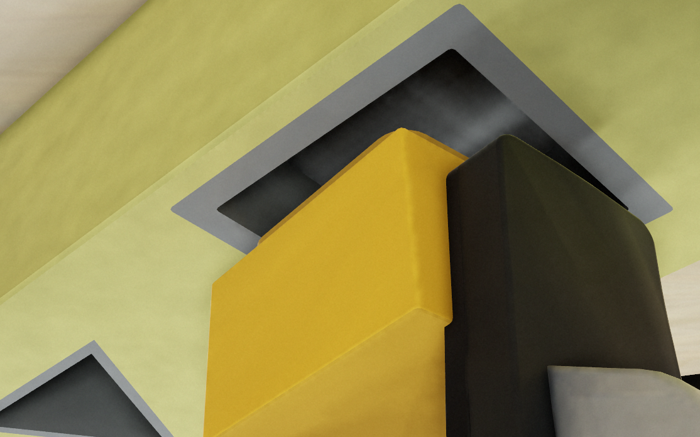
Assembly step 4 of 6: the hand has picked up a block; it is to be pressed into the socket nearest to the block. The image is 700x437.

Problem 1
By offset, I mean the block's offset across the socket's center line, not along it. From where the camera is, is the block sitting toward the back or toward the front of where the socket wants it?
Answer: back
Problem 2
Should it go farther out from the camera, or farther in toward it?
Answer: Farther in toward the camera, 2.2 mm.
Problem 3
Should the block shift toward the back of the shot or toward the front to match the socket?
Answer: Toward the front
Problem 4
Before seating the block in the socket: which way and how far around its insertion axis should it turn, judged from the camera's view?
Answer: clockwise 9°
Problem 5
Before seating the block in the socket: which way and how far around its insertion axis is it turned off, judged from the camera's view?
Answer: counterclockwise 9°
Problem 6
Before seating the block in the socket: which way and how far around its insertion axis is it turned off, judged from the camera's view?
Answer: counterclockwise 9°
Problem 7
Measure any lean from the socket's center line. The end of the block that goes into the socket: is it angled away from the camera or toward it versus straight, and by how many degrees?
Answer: Toward the camera, 2°
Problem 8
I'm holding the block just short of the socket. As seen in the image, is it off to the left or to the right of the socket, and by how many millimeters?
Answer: To the left, 1.8 mm
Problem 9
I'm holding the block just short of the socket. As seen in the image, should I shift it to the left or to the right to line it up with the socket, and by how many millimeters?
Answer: To the right, 1.8 mm
